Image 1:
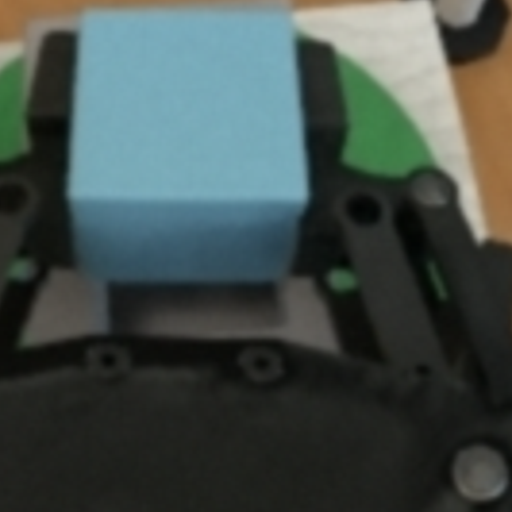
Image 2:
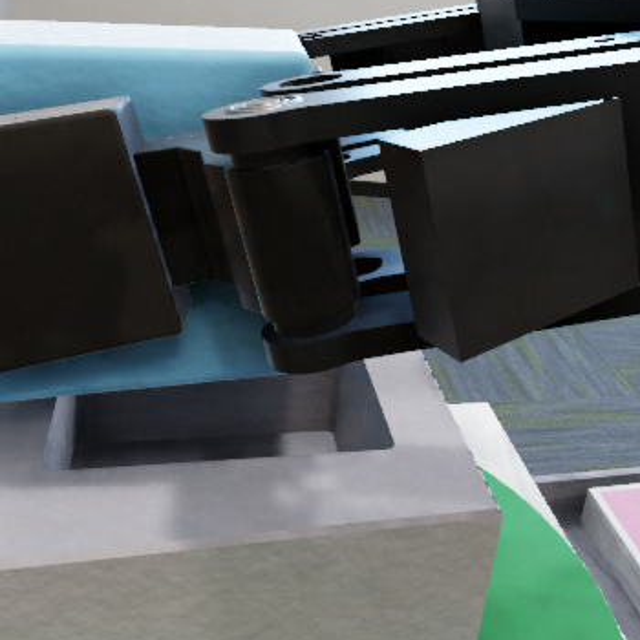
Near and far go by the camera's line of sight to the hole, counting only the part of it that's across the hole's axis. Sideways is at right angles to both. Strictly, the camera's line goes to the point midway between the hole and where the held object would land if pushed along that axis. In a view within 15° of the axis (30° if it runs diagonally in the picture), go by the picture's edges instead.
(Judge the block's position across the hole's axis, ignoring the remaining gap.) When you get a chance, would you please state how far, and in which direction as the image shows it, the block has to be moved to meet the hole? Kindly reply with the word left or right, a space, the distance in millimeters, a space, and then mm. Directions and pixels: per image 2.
right 6 mm

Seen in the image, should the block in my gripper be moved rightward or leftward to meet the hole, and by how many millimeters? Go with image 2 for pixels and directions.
Rightward, 6 mm

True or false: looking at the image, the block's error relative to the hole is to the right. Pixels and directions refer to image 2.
False

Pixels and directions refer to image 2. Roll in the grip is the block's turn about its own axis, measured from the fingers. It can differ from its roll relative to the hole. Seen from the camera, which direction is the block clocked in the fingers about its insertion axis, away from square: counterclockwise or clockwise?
counterclockwise

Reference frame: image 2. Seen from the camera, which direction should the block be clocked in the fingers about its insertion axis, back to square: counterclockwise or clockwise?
clockwise

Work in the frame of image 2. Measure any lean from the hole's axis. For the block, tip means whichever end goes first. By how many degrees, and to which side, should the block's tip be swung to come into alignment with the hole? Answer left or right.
7 degrees, left

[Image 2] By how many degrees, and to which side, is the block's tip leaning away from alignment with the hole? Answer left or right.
7 degrees, right

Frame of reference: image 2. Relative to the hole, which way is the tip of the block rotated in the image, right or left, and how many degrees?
Right, 7 degrees

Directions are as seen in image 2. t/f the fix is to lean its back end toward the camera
true

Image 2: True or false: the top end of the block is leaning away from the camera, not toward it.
True

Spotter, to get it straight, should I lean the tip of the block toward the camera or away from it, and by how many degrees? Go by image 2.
Away from the camera, 5°

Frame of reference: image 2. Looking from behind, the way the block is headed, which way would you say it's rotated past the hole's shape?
Clockwise.

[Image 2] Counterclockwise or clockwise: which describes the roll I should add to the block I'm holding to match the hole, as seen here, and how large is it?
Counterclockwise, 4°.

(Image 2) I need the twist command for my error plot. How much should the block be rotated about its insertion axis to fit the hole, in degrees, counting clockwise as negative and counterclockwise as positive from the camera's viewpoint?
4°
